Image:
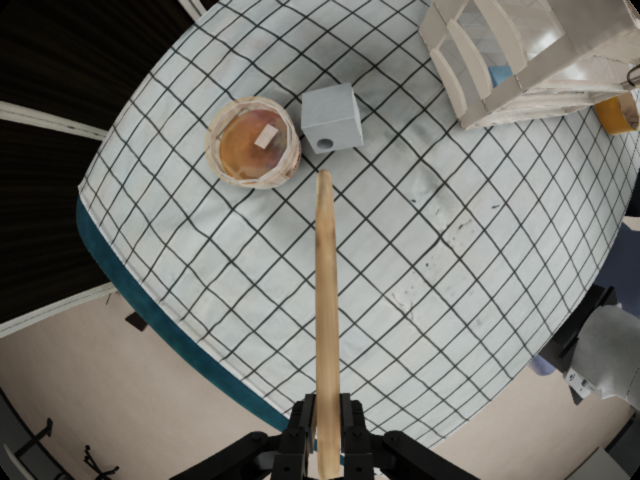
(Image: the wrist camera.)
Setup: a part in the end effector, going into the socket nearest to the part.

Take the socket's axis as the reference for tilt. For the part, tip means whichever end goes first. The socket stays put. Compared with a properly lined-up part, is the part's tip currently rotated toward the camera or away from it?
The tip is rotated 1.9° away from the camera.

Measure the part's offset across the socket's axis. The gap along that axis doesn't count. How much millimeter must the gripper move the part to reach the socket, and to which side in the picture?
1.5 mm to the right
